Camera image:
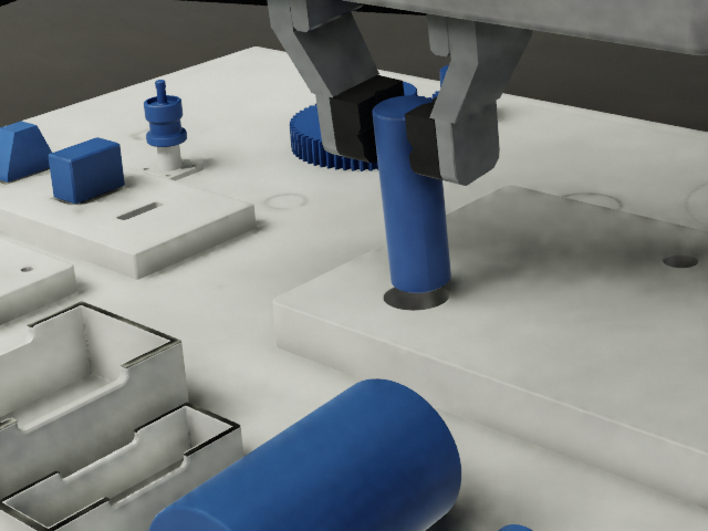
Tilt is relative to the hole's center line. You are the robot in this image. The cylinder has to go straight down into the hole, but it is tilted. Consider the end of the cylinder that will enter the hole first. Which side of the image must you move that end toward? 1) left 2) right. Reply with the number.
1
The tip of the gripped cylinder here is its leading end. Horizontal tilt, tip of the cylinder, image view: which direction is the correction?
Left
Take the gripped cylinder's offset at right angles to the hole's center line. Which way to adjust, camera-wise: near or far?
Near.
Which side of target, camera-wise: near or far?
Far.
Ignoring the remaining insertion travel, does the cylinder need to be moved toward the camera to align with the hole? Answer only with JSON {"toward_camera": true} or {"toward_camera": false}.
{"toward_camera": true}
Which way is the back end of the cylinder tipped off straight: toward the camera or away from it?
The back end is tipped toward the camera.
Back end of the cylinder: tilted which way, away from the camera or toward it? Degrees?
Toward the camera, 4°
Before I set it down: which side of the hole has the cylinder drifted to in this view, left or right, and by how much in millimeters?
Right, 1.4 millimeters
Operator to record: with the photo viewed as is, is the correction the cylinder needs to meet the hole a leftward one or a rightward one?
Leftward
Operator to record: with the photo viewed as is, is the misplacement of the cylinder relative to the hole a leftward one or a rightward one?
Rightward
